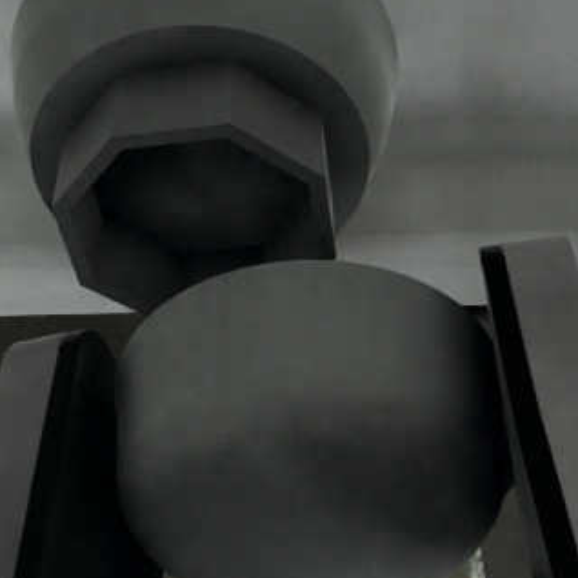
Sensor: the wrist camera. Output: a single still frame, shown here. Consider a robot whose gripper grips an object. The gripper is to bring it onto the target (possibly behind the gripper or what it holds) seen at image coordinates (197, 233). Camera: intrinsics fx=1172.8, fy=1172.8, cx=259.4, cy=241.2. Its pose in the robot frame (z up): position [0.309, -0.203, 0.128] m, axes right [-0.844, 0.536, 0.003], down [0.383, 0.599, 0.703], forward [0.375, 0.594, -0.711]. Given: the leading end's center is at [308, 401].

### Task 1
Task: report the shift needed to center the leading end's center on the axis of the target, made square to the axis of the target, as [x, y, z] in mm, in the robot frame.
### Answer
[5.6, -8.5, 0.0]

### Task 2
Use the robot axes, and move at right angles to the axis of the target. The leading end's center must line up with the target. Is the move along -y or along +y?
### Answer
-y

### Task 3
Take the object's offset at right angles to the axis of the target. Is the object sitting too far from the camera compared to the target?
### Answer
Yes

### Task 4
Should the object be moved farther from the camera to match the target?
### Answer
No

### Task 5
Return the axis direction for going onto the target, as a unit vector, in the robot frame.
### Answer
[0.00, 0.00, -1.00]

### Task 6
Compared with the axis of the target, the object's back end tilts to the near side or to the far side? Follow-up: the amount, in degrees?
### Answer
2 degrees to the near side

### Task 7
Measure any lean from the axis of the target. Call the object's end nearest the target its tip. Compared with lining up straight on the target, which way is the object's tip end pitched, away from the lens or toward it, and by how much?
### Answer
Away from the lens, 2°
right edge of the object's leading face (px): [502, 403]
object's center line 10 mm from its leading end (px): [311, 506]
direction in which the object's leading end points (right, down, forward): [0.01, -0.67, 0.74]
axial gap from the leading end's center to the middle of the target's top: 15.0 mm
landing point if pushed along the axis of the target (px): [302, 266]
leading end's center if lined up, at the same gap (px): [190, 368]
